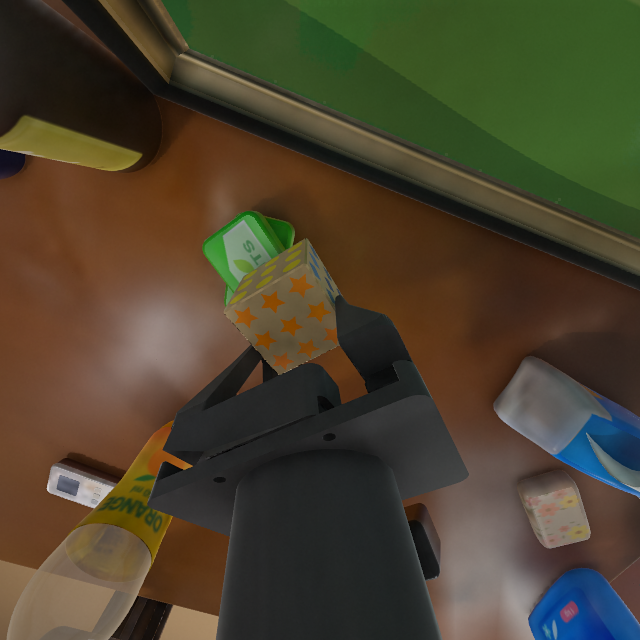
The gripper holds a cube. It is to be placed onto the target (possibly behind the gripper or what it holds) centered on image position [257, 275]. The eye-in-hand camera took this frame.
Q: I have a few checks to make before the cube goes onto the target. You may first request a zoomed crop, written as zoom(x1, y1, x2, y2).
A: zoom(150, 130, 440, 420)
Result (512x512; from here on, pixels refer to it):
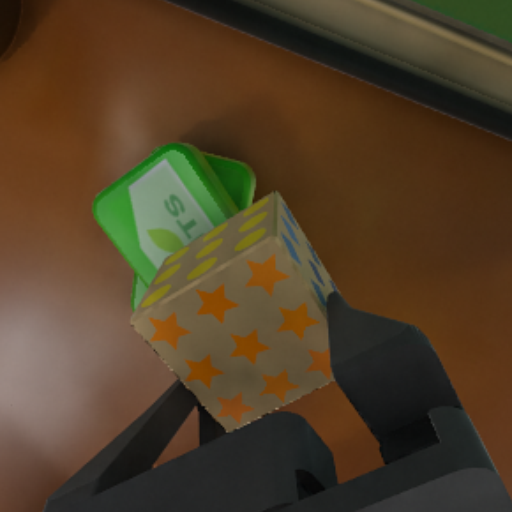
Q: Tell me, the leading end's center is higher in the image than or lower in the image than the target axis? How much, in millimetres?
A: 7.3 mm lower
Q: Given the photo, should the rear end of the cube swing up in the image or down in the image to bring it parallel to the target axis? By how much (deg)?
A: 9.4° up
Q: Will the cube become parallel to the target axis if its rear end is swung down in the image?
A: no
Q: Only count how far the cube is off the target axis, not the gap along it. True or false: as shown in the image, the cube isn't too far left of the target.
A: True
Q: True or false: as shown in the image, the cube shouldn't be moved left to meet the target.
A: False
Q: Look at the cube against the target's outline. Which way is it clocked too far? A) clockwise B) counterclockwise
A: A
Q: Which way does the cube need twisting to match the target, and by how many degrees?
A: Counterclockwise, 1.7°
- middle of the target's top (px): (189, 256)
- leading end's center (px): (256, 279)
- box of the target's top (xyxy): [83, 135, 289, 358]
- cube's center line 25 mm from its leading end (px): (253, 305)
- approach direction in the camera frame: [0.04, -0.35, 0.94]
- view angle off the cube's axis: 23.6°
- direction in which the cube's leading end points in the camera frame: [-0.03, -0.50, 0.87]
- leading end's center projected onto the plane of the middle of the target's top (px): (259, 273)
